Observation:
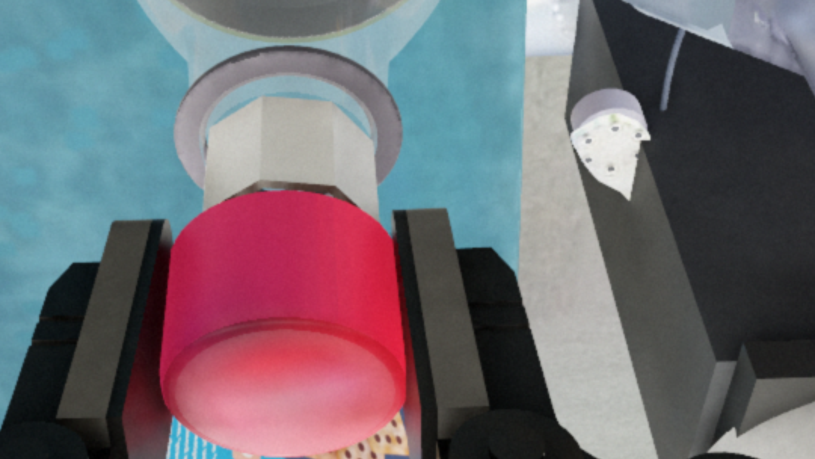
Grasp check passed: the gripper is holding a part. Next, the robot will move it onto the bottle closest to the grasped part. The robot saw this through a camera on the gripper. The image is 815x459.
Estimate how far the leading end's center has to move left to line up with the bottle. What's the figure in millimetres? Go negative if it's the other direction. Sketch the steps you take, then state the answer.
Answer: Leading end at (283, 269), bottle at (287, 244)
Gap along the axis ≈ 2.2 mm
Pushed straight on, it lands at (283, 256)
Its miss has a component of 4.3 px left
Scale that way ≈ 7.64 px/mm
Offset = 4.3 / 7.64 = 0.6 mm
Answer: -0.6
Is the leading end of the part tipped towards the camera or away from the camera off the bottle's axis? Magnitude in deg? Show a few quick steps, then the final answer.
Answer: Leading end at (283, 269)
10 mm back along its center line: (284, 332)
If it were straight, that would be at (283, 331)
The difference has a component of 1.0 px away from the camera
At about 5.04 px/mm, that's 1.0 / 5.04 = 0.2 mm
Its rear end leans asin(0.2 / 10) = 1° that way, so its leading end points towards the camera
Answer: 1° towards
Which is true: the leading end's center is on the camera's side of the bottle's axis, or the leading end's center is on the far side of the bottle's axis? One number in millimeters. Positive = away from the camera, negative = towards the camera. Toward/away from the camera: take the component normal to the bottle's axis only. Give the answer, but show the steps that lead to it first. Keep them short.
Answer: Leading end at (283, 269), bottle at (287, 244)
Gap along the axis ≈ 2.2 mm
Pushed straight on, it lands at (283, 256)
Its miss has a component of 12.5 px away from the camera
Scale that way ≈ 5.11 px/mm
Offset = 12.5 / 5.11 = 2.4 mm
Answer: 2.4
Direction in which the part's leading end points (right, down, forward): [0.00, -0.66, 0.75]
